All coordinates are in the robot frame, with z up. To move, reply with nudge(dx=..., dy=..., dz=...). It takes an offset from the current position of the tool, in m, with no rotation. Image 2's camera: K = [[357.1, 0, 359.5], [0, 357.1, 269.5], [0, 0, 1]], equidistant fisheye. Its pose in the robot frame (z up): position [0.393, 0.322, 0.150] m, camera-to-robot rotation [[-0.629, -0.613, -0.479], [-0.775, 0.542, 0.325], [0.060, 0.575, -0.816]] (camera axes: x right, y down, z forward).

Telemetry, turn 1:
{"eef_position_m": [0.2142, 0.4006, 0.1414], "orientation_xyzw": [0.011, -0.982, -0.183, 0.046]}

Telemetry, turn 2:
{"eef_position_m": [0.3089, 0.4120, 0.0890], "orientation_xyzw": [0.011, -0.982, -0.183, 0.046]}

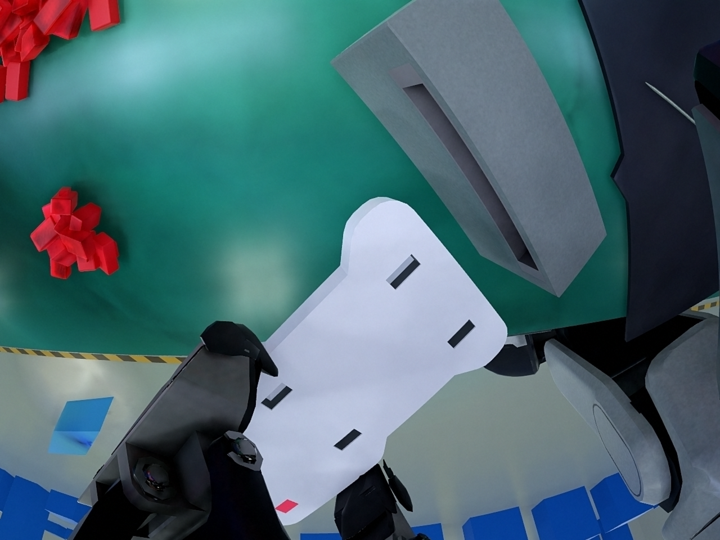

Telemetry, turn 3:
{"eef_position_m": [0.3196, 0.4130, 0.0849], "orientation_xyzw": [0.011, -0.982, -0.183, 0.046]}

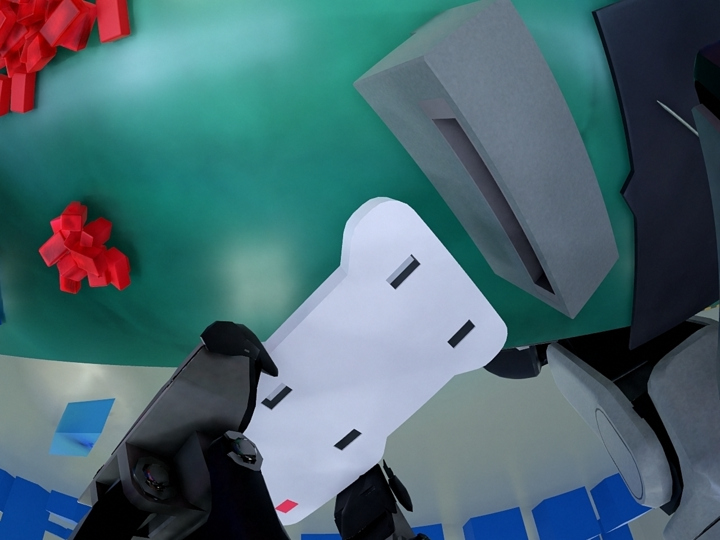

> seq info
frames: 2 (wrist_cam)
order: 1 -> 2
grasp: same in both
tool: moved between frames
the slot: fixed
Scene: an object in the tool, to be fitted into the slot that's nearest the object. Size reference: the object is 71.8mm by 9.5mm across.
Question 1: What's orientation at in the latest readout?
[0.011, -0.982, -0.183, 0.046]

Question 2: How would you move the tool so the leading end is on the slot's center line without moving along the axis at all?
nudge(dx=0.0064, dy=-0.0029, dz=0.0076)
